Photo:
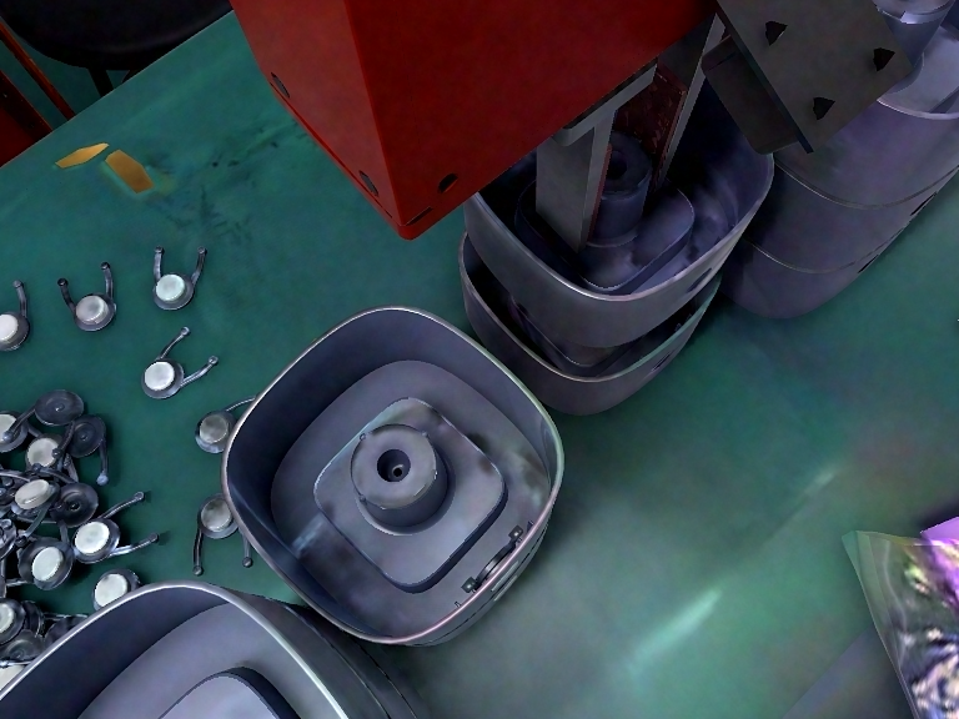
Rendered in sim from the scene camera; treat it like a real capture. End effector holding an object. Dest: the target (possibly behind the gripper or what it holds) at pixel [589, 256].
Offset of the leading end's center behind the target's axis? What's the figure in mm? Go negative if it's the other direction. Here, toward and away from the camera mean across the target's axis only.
9
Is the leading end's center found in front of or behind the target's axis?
Behind
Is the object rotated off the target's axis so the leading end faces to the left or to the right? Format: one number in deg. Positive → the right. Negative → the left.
-0.9
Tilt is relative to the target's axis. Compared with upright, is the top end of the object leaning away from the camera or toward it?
toward
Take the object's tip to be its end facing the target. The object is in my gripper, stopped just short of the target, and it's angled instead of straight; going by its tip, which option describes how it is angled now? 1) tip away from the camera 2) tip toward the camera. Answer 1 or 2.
1
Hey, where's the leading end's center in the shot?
[598, 223]
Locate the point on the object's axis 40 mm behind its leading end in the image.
[613, 159]
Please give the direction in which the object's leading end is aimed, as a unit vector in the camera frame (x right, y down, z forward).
[0.03, 0.31, 0.95]
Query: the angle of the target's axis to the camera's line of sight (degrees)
27.7°
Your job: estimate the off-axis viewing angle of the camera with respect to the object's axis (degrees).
28.3°
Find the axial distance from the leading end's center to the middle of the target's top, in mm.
8 mm
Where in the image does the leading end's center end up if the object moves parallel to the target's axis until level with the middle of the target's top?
[595, 235]
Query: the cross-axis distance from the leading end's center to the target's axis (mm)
9 mm
